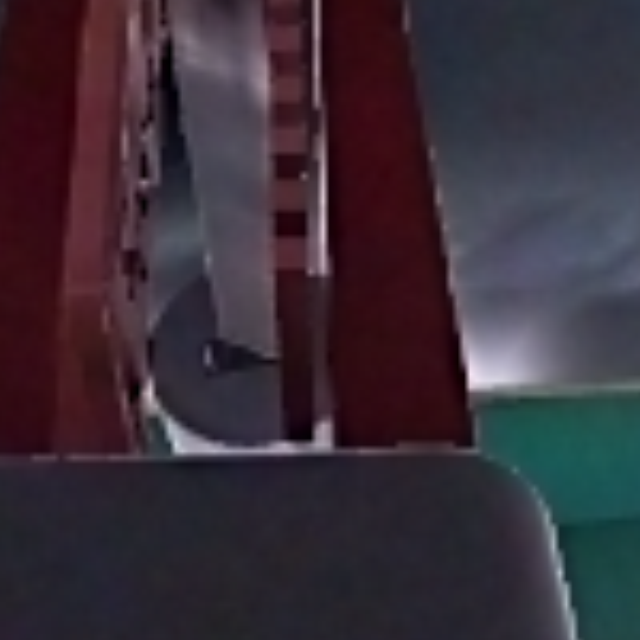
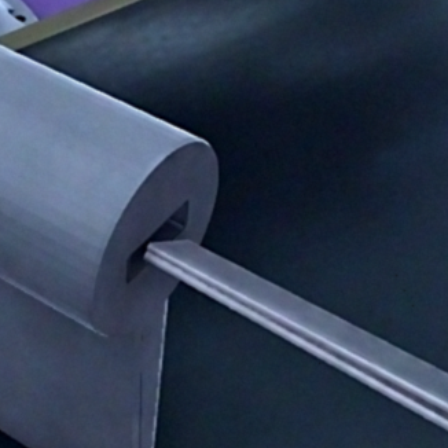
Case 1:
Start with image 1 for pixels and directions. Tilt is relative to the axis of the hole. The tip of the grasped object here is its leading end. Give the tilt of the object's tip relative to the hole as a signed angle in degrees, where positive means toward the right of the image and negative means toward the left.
-4°
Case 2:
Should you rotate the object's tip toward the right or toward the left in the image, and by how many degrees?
Toward the right, 4°
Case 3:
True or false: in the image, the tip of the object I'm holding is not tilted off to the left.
False
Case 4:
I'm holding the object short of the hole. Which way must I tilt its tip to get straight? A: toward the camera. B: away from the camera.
A
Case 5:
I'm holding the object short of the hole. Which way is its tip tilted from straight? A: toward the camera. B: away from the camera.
B
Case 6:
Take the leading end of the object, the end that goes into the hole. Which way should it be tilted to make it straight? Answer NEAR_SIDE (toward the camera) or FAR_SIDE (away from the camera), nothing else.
NEAR_SIDE
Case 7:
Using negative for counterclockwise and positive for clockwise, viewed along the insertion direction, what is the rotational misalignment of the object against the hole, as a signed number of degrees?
+34°
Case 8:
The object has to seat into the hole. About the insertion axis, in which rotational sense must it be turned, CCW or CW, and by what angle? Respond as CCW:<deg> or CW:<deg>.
CCW:34
